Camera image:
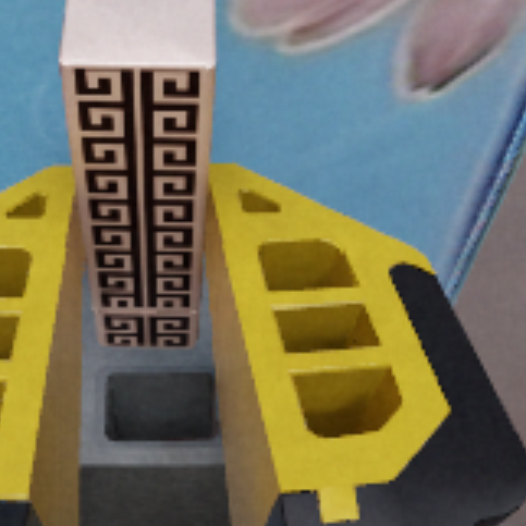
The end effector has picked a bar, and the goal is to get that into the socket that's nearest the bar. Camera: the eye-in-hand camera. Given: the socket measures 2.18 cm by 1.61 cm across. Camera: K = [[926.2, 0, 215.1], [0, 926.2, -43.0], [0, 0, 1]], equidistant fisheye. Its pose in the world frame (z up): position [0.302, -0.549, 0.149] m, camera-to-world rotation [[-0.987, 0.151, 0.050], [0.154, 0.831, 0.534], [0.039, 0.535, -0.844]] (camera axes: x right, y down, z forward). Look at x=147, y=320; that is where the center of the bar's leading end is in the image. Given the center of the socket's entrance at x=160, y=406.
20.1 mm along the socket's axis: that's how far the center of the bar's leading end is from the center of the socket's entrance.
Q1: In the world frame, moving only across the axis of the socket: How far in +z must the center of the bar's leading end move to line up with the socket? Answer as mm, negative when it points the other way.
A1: 7
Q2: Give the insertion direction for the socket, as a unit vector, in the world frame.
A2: [0.17, 0.98, 0.00]
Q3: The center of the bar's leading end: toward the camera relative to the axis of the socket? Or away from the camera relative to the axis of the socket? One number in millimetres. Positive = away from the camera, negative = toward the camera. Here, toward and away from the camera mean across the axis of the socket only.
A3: 7
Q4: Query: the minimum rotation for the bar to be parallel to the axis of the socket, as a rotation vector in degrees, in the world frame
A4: [10, -2, 1]
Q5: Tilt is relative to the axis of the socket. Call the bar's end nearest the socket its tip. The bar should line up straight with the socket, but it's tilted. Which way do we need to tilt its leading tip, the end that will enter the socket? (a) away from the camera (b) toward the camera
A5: b
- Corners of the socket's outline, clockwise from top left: x=106, y=373, x=214, y=371, x=218, y=440, x=104, y=441
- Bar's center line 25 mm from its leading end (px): x=144, y=256
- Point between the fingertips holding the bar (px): x=142, y=183
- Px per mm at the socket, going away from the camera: 4.2
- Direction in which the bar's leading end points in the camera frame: [-0.04, 0.74, 0.67]
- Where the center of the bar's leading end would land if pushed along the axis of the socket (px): x=150, y=376
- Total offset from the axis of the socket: 7 mm
